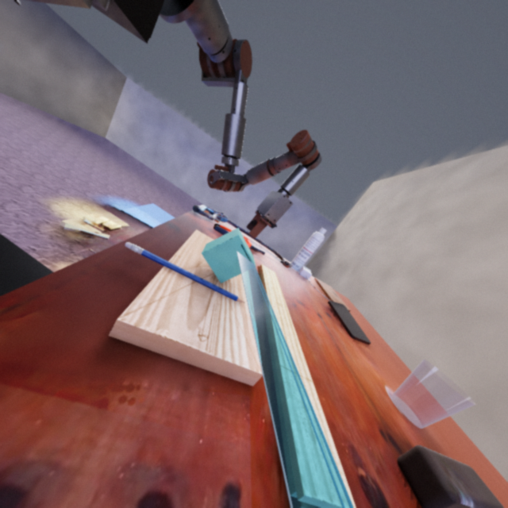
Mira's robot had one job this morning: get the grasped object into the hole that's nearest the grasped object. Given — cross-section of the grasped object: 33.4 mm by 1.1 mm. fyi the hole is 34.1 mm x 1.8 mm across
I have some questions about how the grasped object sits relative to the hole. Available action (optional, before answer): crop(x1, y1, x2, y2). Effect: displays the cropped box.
crop(190, 210, 290, 310)
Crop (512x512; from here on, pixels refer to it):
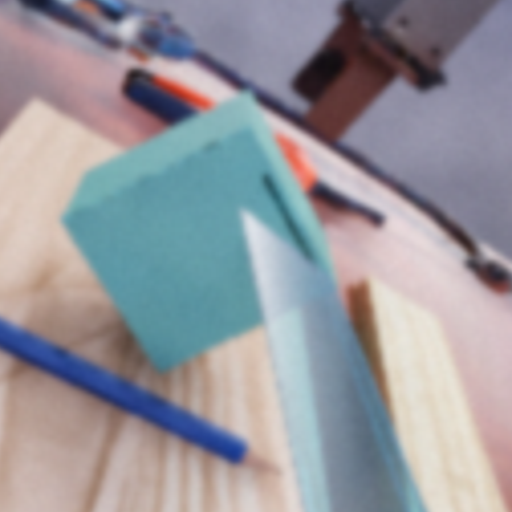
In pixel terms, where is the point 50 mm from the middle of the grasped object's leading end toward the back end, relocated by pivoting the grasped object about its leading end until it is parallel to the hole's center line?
[297, 328]
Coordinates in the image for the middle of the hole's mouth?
[291, 225]
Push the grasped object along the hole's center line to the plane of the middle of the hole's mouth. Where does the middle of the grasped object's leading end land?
[284, 225]
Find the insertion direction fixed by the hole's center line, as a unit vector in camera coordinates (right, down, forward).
[-0.09, -0.36, 0.93]
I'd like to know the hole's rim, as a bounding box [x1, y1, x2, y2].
[261, 174, 320, 273]
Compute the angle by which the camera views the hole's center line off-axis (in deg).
21°
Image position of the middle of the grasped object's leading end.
[286, 244]
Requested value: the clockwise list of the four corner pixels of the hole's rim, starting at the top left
[261, 177], [267, 174], [320, 271], [314, 273]
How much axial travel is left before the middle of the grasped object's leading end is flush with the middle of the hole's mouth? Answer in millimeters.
Hard to tell from this far: probably 2 to 30 mm. A closer look would settle it.
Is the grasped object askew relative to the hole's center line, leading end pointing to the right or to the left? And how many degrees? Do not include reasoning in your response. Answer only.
left, 4°
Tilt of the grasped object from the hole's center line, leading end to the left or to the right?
left
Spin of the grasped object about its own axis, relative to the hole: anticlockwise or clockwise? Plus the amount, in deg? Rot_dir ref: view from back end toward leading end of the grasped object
anticlockwise, 22°
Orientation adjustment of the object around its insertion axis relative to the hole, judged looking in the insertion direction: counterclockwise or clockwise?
clockwise
